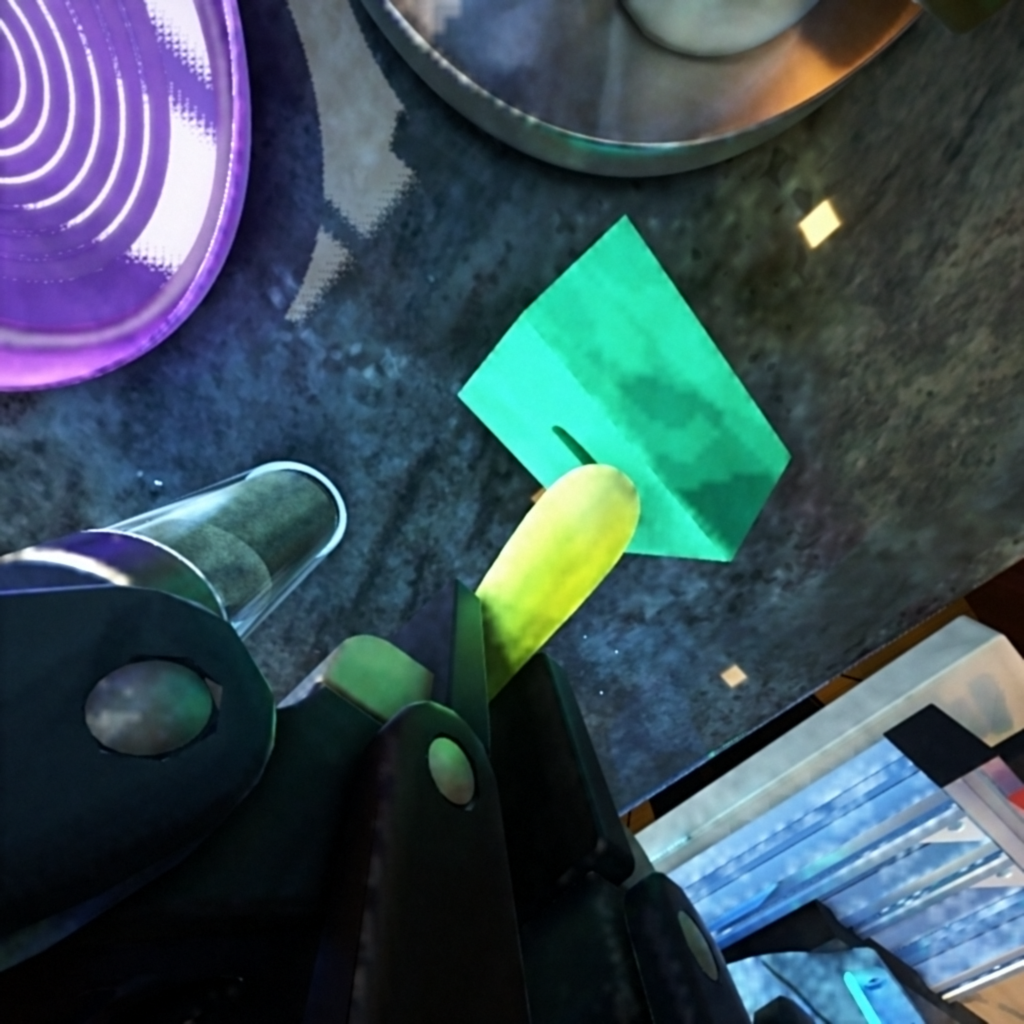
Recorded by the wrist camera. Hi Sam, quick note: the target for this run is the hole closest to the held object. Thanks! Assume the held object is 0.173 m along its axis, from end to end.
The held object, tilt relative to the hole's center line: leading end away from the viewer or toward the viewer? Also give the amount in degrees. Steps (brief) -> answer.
Leading end at (622, 476)
30 mm back along its center line: (539, 588)
If it were straight, that would be at (540, 586)
The difference has a component of 4.5 px away from the viewer
At about 1.01 px/mm, that's 4.5 / 1.01 = 4.5 mm
Its tail end leans asin(4.5 / 30) = 9° that way, so its leading end points toward the viewer
Answer: toward, 9°

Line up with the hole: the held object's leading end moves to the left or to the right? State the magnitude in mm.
left, 10.3 mm

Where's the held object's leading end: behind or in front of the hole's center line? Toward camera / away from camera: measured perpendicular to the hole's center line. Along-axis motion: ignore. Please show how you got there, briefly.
Leading end at (622, 476), hole at (583, 456)
Gap along the axis ≈ 8.1 mm
Pushed straight in, it lands at (642, 450)
Its miss has a component of 39.6 px toward the viewer
Scale that way ≈ 2.29 px/mm
Offset = 39.6 / 2.29 = 17.3 mm
Answer: in front

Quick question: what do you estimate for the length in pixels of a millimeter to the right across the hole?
3.7

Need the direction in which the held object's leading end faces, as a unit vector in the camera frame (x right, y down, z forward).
[0.61, -0.78, 0.15]
